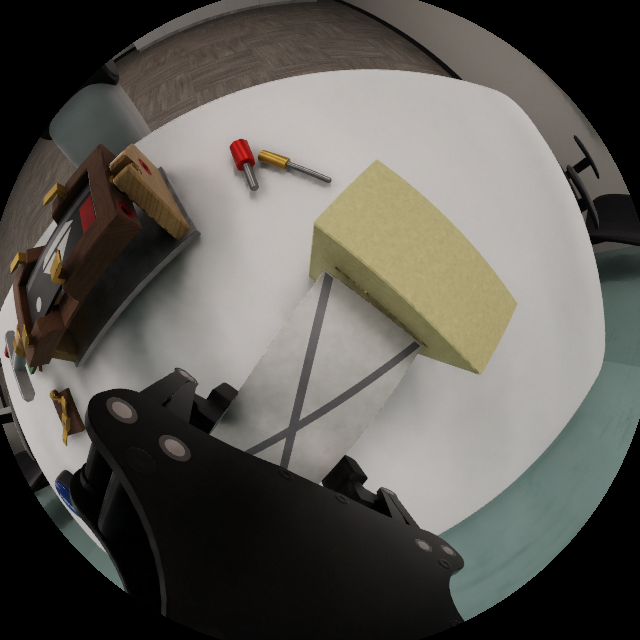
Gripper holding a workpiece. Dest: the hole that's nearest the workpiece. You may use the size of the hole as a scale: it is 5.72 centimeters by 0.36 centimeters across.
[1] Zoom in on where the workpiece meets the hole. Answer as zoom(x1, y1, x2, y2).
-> zoom(230, 210, 510, 490)
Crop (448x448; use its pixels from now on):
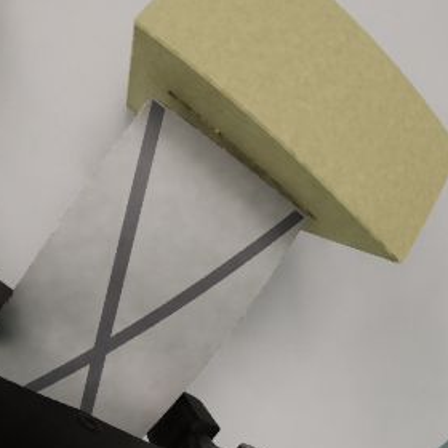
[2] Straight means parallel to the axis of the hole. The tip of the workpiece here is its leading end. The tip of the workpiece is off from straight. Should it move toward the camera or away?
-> toward
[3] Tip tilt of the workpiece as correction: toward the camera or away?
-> As correction, the tip should be tilted 3° toward the camera.
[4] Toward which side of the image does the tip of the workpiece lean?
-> Left
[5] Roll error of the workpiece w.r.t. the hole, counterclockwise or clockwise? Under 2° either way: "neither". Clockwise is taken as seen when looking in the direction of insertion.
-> neither
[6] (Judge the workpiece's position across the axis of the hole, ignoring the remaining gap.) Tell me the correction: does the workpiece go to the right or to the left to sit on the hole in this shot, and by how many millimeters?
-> To the right, 3.3 millimeters
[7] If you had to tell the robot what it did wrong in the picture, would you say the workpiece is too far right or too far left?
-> I'd say it's too far left.
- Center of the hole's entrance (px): [249, 159]
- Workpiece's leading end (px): [235, 158]
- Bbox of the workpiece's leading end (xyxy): [150, 94, 308, 216]
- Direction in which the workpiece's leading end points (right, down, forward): [0.58, -0.81, 0.08]
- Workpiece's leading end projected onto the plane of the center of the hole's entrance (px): [240, 152]
